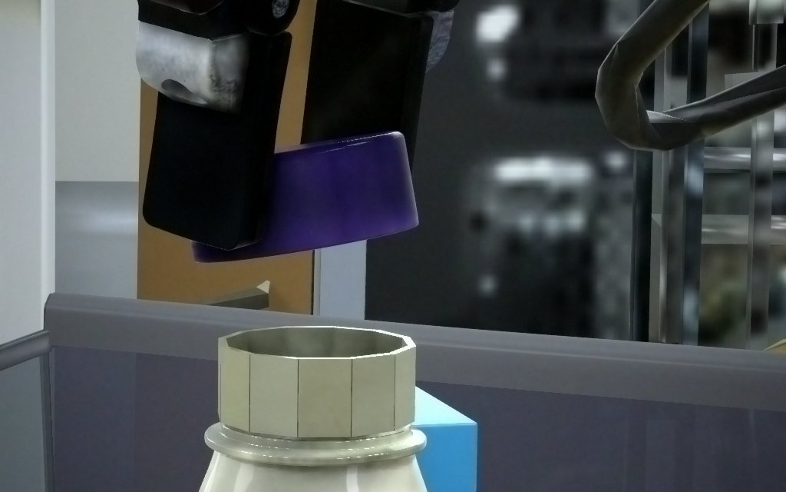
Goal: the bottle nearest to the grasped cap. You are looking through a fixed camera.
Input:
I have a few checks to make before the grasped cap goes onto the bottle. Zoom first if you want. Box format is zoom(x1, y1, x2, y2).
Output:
zoom(130, 70, 520, 460)
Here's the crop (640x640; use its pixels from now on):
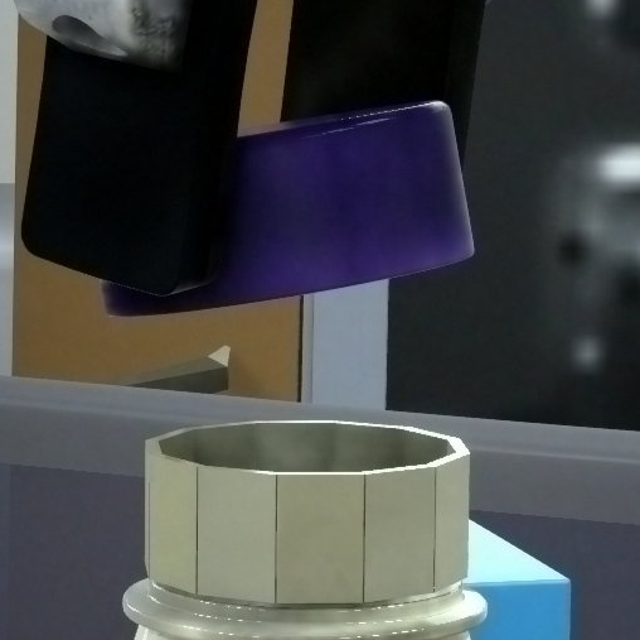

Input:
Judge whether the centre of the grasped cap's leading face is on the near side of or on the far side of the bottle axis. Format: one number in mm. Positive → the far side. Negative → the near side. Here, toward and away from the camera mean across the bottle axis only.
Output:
1

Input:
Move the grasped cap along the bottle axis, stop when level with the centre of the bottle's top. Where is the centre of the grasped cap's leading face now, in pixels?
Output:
(289, 444)

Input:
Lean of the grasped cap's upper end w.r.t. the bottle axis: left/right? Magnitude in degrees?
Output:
Left, 10.6°

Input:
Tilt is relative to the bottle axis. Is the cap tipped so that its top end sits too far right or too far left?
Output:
left

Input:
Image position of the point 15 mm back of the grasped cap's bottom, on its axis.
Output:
(268, 152)

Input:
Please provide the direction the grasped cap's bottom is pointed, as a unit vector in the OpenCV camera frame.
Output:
[0.17, 0.98, 0.06]

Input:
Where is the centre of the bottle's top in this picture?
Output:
(305, 445)

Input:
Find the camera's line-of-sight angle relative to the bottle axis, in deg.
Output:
80.3°

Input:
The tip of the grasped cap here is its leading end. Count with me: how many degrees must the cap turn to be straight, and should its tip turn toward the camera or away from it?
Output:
4.2 degrees, away from the camera.

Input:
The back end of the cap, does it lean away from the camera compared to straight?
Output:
Yes
